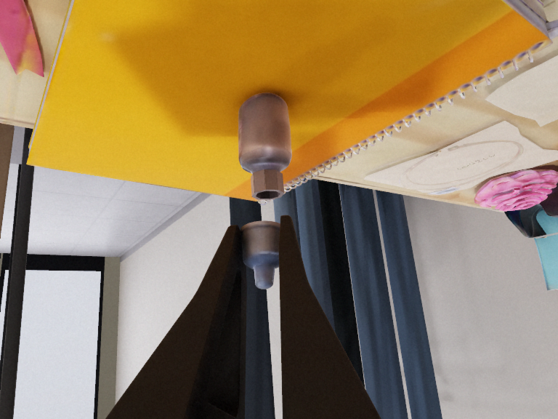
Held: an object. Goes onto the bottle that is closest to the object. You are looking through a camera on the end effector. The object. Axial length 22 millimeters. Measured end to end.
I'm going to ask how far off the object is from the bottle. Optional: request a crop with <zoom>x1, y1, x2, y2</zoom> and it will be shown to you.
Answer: <zoom>150, 140, 330, 320</zoom>
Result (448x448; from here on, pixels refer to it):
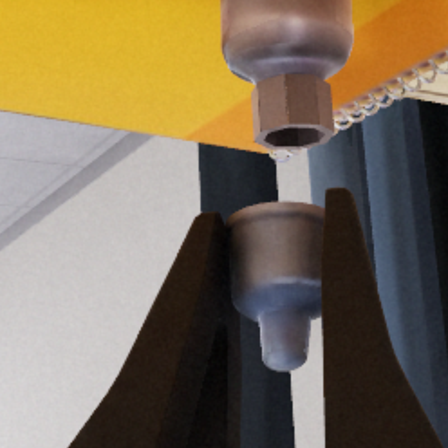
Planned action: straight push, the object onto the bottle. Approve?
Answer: No. Tilt the object's rear end 2° right and 12° farther from the camera, pivoting on its leading end. Move the object 2.9 mm right and 3.4 mm farther from the camera. Then slide it straight on.
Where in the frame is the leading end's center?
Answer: (281, 225)
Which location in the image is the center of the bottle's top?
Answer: (294, 137)
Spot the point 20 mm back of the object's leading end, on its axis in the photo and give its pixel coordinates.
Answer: (284, 353)
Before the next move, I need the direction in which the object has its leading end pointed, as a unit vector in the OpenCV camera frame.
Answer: [-0.04, -0.87, 0.49]
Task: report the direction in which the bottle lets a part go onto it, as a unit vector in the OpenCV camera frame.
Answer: [-0.08, -0.95, 0.29]
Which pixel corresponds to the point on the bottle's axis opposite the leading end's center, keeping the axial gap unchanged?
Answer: (301, 229)
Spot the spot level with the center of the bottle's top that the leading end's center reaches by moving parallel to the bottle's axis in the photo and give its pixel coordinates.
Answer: (274, 131)
